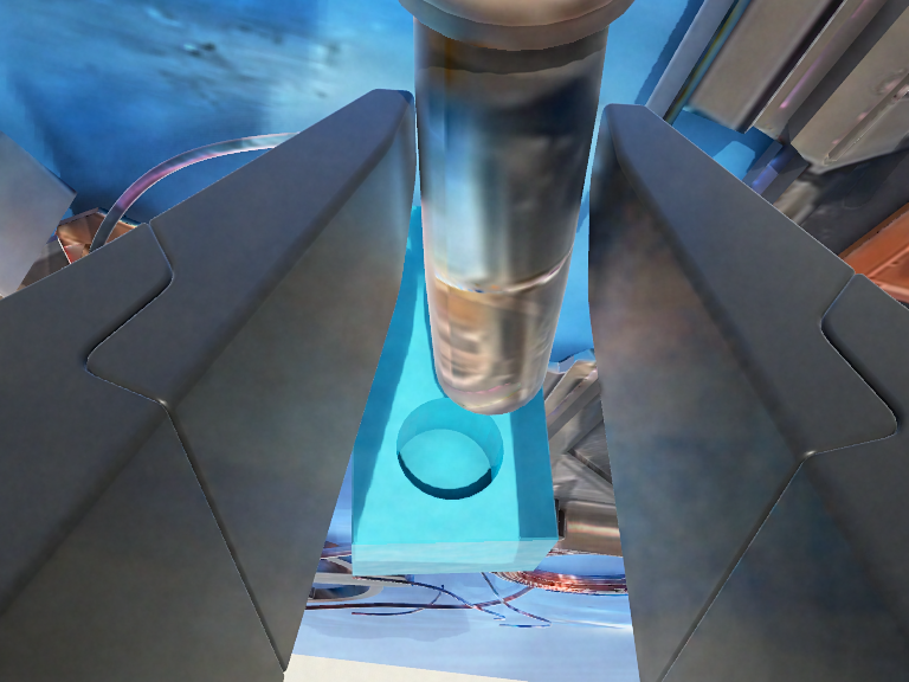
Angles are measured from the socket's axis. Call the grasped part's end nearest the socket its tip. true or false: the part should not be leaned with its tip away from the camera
true

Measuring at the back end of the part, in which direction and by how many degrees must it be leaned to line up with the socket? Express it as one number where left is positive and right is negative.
-5°

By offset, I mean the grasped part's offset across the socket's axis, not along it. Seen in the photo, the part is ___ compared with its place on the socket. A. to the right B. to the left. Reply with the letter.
A

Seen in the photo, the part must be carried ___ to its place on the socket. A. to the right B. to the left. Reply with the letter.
B

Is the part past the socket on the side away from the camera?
Yes

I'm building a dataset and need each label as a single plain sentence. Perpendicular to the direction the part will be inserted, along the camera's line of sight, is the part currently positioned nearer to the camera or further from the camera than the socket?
It is positioned further from the camera.

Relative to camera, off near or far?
Far
